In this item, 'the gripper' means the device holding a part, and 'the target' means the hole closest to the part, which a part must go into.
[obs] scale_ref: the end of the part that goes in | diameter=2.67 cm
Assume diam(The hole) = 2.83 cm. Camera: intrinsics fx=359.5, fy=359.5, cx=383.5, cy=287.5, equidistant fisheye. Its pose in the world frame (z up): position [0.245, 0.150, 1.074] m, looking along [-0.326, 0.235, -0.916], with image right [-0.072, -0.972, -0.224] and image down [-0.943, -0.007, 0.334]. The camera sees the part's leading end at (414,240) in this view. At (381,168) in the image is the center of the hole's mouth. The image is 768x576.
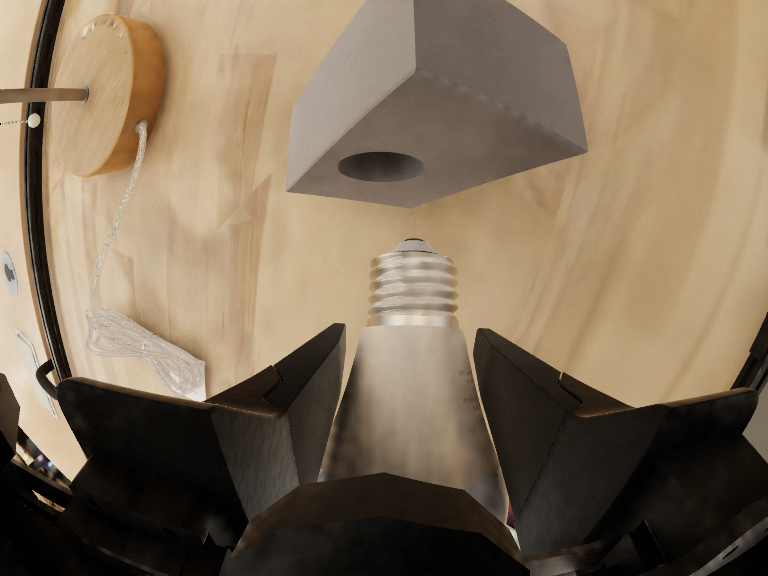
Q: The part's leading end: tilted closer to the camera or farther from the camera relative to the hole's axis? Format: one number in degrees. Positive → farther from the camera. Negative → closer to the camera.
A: 11
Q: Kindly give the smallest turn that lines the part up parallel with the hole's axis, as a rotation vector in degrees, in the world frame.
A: [0, -11, -1]
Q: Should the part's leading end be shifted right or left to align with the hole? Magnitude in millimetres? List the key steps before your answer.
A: Leading end at (414,240), hole at (381,168)
Gap along the axis ≈ 23.7 mm
Pushed straight in, it lands at (413,168)
Its miss has a component of 32.7 px right
Scale that way ≈ 3.14 px/mm
Offset = 32.7 / 3.14 = 10.4 mm
Answer: left, 10.4 mm
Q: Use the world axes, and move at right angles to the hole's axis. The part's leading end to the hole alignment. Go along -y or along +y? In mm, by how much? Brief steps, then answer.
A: Move right ≈ -10.4 mm, along [-0.07, -0.98, -0.19]
Move farther from the camera ≈ 0.6 mm, along [-0.35, 0.20, -0.92]
y: -10.4 × -0.98 + 0.6 × 0.2 = 10.3 mm
Answer: +y, 10.3 mm
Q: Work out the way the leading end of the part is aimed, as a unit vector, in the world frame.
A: [0.85, 0.02, -0.53]
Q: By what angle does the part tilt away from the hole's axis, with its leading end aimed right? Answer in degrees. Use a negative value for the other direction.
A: 1
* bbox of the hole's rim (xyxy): [337, 151, 425, 181]
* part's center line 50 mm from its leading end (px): (410,408)
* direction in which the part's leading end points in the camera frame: [0.03, -0.98, 0.21]
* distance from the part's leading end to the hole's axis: 10.4 mm
